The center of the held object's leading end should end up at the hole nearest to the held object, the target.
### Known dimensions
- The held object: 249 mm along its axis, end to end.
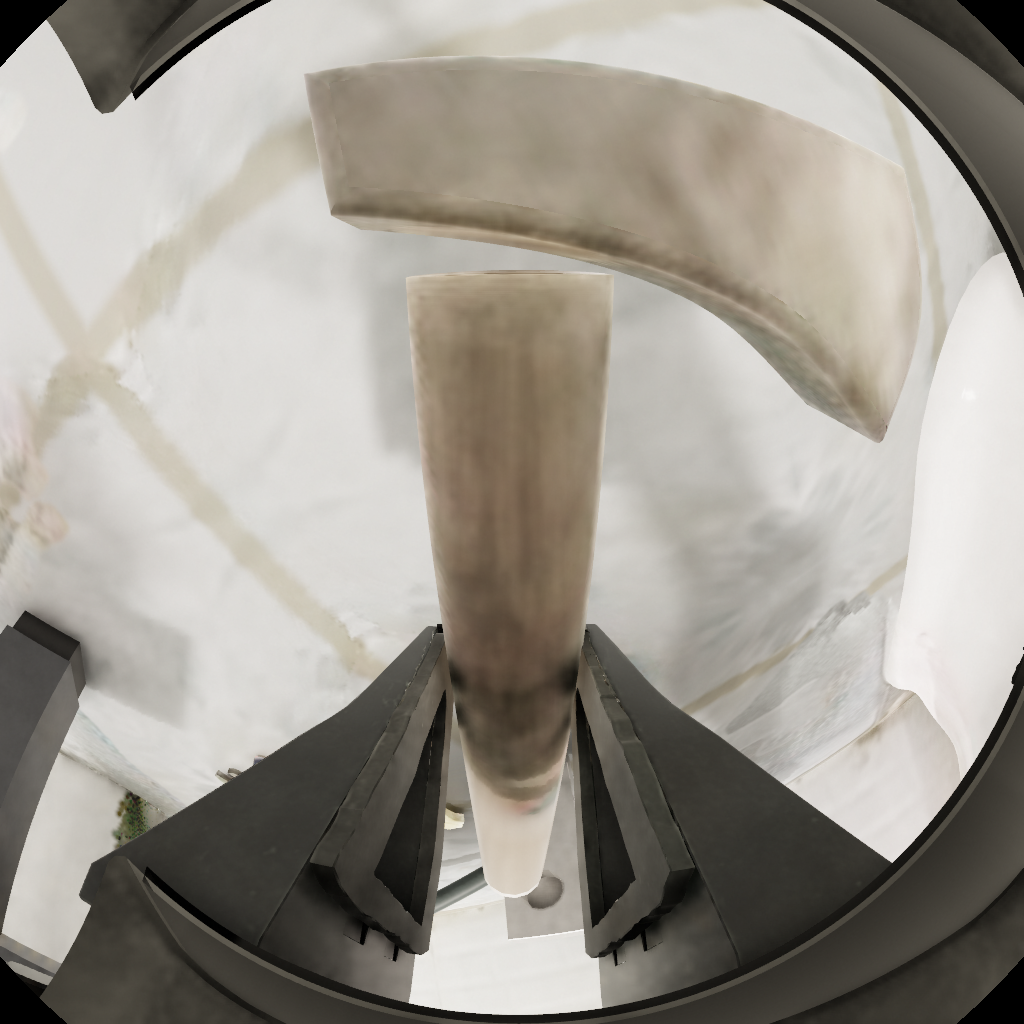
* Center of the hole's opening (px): (540, 888)
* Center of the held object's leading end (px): (512, 872)
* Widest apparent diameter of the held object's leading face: 57 px
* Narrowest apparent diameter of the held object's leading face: 49 px
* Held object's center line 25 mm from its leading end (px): (511, 857)
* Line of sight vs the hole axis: 15 deg
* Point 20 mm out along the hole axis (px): (533, 883)
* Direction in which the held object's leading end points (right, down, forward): [0.03, 0.86, 0.50]
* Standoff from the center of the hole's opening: 8.2 cm
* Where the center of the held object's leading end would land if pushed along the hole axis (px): (546, 899)

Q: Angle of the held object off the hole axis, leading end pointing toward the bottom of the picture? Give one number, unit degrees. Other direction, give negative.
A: 2

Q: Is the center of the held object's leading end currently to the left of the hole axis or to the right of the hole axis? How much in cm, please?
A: 0.3 cm right

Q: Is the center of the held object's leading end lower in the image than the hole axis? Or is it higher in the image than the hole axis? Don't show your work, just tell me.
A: Lower

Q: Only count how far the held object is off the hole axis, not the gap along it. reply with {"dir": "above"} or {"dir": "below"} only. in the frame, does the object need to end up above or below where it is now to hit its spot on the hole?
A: {"dir": "above"}

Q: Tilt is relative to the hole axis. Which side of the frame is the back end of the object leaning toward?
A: Right

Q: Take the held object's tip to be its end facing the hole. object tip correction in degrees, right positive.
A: 12
